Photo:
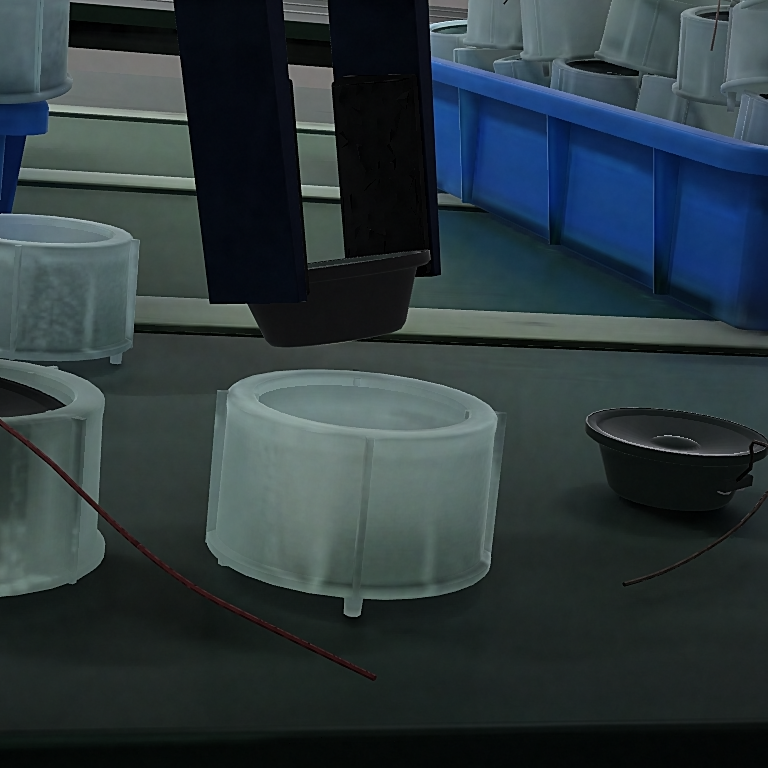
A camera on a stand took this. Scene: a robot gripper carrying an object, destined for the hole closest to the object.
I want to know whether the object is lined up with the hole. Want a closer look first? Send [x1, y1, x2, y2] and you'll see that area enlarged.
[120, 80, 550, 510]
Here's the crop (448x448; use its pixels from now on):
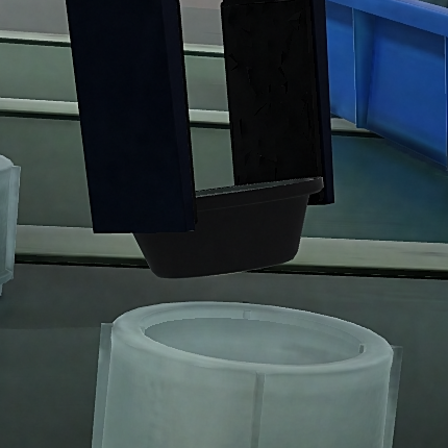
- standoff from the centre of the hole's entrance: 6.0 mm
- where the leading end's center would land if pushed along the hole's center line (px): (223, 296)
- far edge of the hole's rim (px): (254, 309)
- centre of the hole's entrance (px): (253, 334)

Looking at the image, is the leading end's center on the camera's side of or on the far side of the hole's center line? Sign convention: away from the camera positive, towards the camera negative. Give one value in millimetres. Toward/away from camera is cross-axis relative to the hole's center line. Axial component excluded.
+35.2

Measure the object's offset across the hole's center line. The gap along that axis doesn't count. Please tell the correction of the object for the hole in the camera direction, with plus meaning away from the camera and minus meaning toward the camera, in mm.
-35.2 mm

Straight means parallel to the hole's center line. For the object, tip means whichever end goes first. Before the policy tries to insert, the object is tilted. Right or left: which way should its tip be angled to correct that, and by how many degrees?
Left, 13 degrees

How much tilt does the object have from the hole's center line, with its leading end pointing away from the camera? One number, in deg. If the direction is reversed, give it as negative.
-8
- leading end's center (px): (226, 272)
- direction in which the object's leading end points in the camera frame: [0.13, 0.99, 0.10]
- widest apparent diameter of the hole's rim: 222 px
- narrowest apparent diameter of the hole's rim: 52 px
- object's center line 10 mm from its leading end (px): (220, 230)
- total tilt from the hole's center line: 15 degrees
